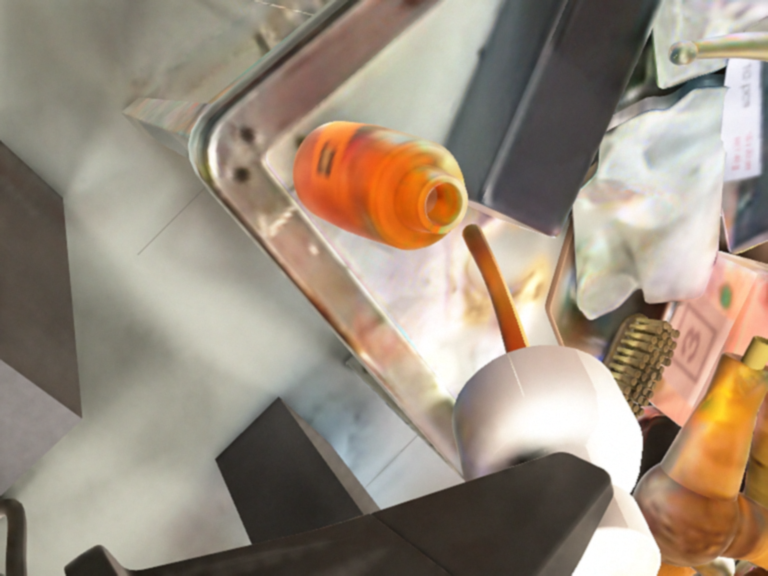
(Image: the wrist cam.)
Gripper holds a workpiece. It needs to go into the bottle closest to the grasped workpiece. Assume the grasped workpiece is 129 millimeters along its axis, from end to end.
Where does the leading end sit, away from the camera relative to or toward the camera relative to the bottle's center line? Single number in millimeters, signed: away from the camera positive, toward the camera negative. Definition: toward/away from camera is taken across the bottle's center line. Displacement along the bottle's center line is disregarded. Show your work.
Leading end at [471, 232], bottle at [443, 204]
Gap along the axis ≈ 11.7 mm
Pushed straight in, it lands at [453, 225]
Its miss has a component of 16.1 px away from the camera
Scale that way ≈ 2.41 px/mm
Offset = 16.1 / 2.41 = 6.7 mm
=> +6.7

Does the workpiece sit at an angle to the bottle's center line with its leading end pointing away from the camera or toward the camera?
Away

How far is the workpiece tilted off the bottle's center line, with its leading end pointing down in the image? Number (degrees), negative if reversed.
-20

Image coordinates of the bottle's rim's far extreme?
[460, 210]

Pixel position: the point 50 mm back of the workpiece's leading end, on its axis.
[503, 311]

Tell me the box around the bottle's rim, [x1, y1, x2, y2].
[425, 183, 461, 225]

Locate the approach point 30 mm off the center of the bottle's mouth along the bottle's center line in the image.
[493, 220]

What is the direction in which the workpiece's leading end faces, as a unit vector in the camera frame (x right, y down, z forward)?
[-0.05, -0.50, 0.86]

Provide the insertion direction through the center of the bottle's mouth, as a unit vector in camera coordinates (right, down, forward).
[-0.43, -0.27, 0.86]

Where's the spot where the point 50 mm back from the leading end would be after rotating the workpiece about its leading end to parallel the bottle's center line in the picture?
[572, 268]
